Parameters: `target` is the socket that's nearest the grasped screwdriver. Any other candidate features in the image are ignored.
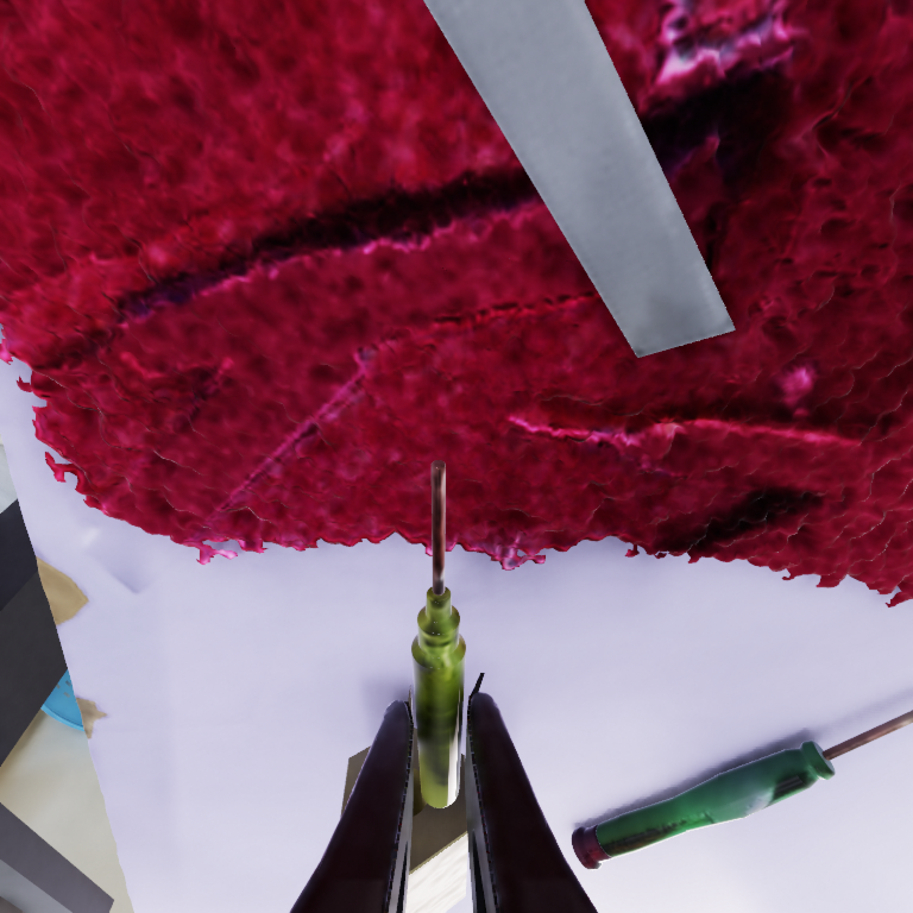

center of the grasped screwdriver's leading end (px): (440, 788)
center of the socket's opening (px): (405, 792)
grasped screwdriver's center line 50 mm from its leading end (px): (438, 635)
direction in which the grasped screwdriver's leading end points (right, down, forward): [-0.01, 0.84, 0.55]
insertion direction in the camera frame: [0.00, 0.84, 0.55]
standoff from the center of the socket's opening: 19.3 mm
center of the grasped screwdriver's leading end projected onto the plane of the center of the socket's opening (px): (441, 828)
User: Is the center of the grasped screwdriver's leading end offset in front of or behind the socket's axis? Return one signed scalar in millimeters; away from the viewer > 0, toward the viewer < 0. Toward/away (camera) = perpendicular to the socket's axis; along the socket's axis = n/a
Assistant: -8.8
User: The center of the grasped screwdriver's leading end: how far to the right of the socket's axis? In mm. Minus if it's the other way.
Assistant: +7.9
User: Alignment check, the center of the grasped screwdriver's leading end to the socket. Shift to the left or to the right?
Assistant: left
